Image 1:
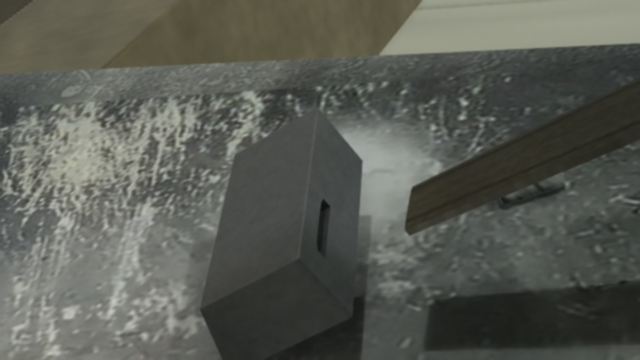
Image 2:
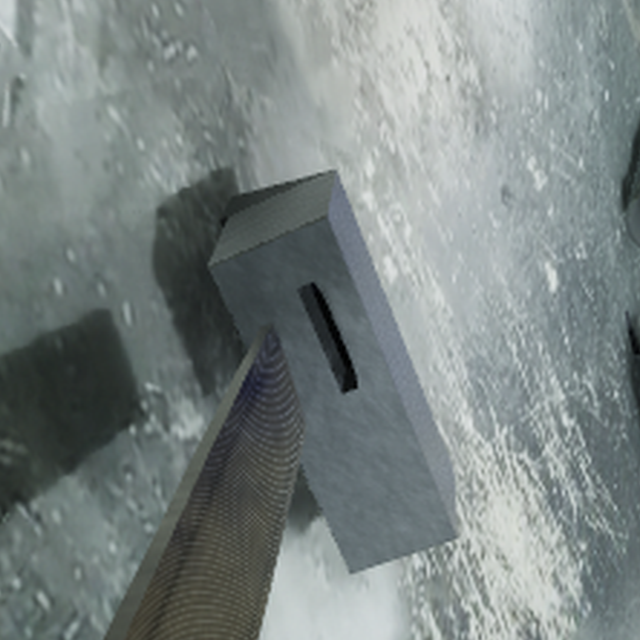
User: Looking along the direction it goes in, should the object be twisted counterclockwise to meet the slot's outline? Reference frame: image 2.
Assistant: Yes.
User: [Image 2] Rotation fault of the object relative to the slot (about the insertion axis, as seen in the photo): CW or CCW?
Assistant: CW
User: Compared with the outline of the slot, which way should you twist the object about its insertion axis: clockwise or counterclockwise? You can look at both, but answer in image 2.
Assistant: Twist it counterclockwise.
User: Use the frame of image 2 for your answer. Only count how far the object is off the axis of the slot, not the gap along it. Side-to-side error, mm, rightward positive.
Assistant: -5.7 mm
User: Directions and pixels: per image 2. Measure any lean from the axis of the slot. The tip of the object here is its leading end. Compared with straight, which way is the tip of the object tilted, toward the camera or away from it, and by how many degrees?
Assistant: Away from the camera, 2°
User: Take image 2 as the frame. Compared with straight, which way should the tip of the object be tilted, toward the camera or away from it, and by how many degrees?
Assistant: Toward the camera, 2°
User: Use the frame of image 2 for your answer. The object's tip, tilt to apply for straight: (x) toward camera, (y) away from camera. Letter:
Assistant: x
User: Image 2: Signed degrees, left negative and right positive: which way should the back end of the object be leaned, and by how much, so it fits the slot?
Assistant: +2°
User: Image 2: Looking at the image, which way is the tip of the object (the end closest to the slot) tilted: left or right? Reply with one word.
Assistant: right
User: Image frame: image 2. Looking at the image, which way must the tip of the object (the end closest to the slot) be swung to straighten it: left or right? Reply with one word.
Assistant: left
